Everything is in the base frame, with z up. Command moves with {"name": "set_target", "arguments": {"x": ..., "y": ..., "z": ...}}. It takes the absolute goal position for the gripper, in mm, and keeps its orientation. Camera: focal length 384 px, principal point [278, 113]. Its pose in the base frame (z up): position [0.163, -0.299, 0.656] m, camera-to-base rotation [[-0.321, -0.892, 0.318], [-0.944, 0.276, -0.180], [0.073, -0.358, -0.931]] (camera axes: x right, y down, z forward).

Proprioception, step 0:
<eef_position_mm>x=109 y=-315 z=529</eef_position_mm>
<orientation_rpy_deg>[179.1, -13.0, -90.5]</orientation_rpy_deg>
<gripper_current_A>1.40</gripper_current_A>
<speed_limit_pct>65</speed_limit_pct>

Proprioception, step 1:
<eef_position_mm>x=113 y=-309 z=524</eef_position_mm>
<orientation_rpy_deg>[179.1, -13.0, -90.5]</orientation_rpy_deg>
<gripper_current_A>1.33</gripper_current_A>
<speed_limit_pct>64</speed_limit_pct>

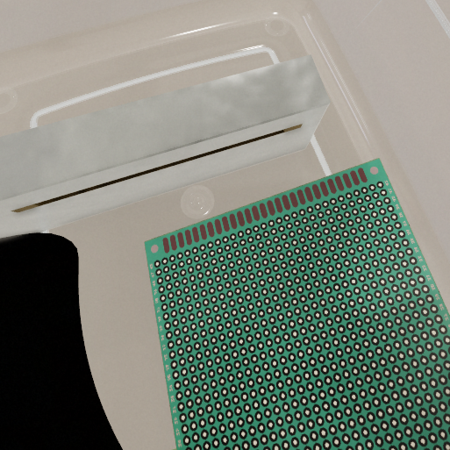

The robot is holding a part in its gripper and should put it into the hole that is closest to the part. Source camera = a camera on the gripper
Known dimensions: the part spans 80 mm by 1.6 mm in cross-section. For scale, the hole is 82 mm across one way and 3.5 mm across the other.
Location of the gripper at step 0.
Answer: x=109 y=-315 z=529

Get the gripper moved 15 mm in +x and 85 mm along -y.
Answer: {"name": "set_target", "arguments": {"x": 128, "y": -394, "z": 524}}

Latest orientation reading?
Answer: [179.1, -13.0, -90.5]
